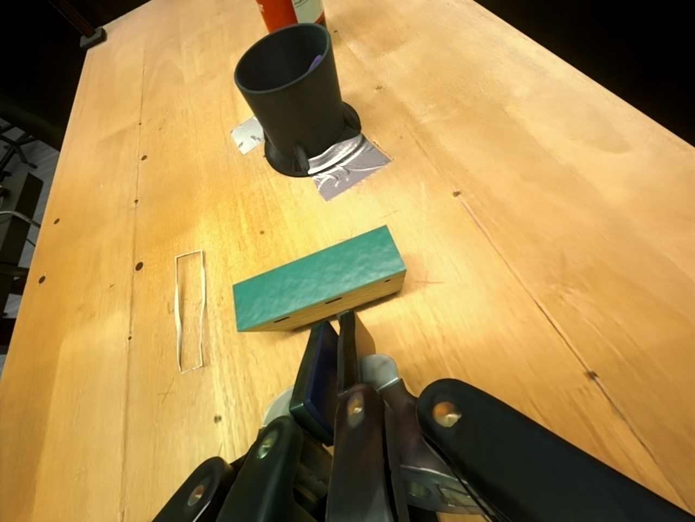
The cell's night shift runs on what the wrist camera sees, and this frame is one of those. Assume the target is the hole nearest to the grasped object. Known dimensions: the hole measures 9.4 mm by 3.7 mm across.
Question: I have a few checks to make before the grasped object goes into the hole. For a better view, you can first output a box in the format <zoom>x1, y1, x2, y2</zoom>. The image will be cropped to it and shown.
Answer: <zoom>270, 250, 370, 350</zoom>
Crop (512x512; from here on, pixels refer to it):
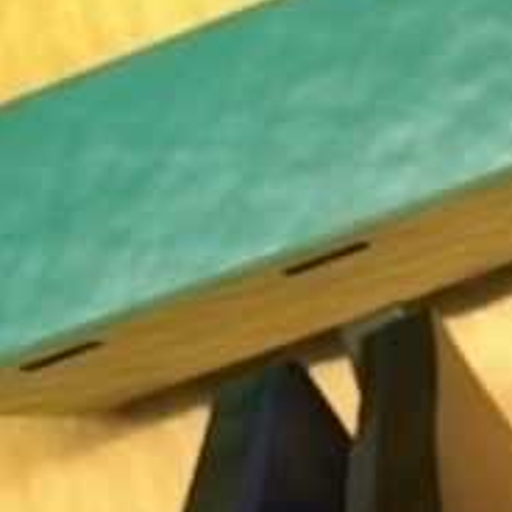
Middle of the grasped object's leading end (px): (372, 311)
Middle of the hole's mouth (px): (325, 259)
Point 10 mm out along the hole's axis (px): (353, 354)
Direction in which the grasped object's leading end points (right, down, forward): [-0.29, -0.87, 0.39]
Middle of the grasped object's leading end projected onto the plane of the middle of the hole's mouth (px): (351, 242)
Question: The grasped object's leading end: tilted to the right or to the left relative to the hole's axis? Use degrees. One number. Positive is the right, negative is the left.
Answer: 1
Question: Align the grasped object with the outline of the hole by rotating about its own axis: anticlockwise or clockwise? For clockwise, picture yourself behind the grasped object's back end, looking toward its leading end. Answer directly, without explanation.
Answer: Clockwise
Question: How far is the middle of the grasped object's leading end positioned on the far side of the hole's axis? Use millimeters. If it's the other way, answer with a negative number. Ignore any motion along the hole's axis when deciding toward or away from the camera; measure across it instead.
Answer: -3.7
